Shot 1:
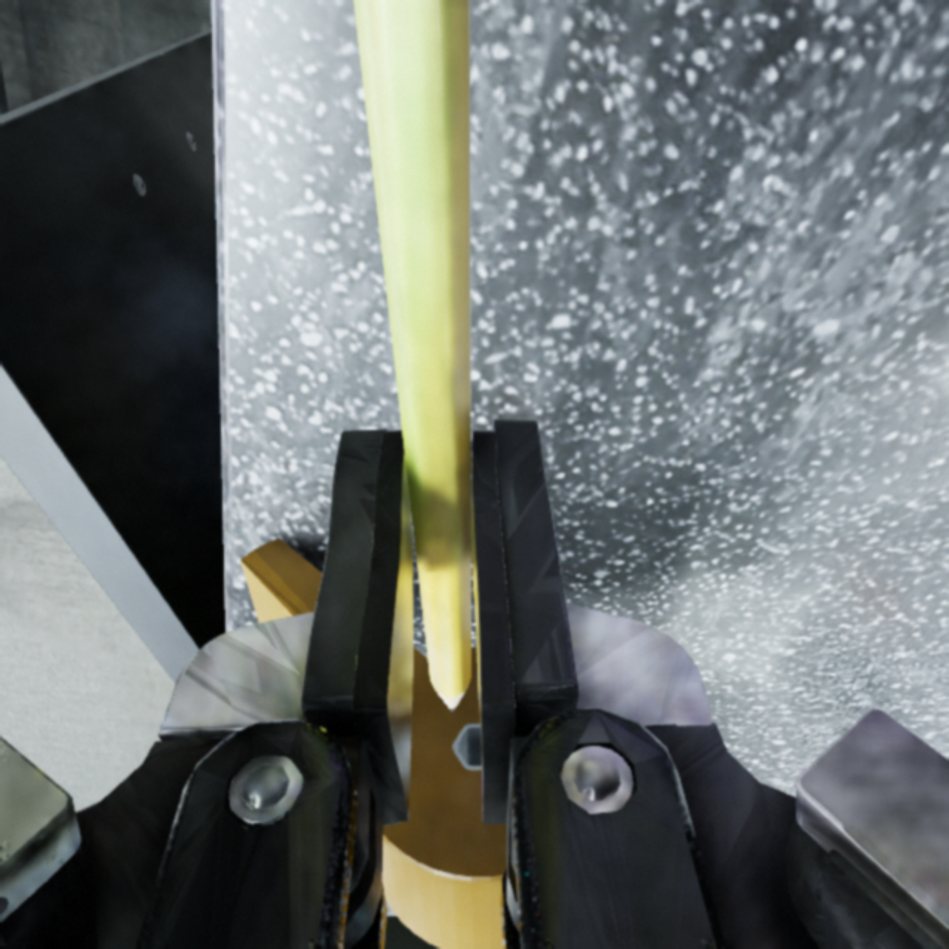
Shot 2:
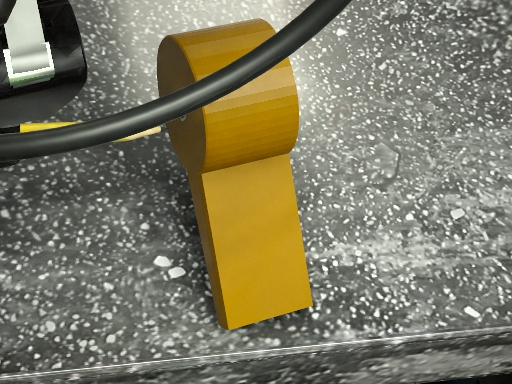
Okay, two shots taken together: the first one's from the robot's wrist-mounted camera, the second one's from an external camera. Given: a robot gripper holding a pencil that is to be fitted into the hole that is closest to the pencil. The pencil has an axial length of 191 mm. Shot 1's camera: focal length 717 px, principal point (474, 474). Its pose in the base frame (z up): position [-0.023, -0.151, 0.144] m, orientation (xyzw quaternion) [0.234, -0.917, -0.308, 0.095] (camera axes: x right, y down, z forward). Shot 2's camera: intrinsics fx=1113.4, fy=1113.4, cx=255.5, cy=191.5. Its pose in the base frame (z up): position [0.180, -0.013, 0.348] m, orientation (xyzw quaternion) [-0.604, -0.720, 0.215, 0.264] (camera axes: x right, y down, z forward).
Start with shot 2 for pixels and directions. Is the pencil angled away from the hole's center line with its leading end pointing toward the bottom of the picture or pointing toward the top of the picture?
down

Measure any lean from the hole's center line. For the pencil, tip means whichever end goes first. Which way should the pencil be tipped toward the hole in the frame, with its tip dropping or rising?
rising
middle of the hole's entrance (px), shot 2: (180, 106)
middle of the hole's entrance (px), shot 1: (480, 746)
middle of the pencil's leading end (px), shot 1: (452, 710)
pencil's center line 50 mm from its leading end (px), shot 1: (445, 581)
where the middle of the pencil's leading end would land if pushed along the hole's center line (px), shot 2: (184, 125)

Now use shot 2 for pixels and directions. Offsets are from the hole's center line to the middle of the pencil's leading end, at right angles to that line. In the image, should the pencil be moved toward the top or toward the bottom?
Top

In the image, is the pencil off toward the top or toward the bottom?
Bottom
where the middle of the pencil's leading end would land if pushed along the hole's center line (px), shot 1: (453, 727)
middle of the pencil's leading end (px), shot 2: (168, 128)
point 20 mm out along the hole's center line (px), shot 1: (478, 684)

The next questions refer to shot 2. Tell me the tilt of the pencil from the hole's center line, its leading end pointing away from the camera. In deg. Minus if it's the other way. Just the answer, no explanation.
10

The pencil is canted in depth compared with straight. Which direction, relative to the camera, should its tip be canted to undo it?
Toward the camera
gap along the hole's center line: 5.9 mm
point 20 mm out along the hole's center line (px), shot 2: (125, 118)
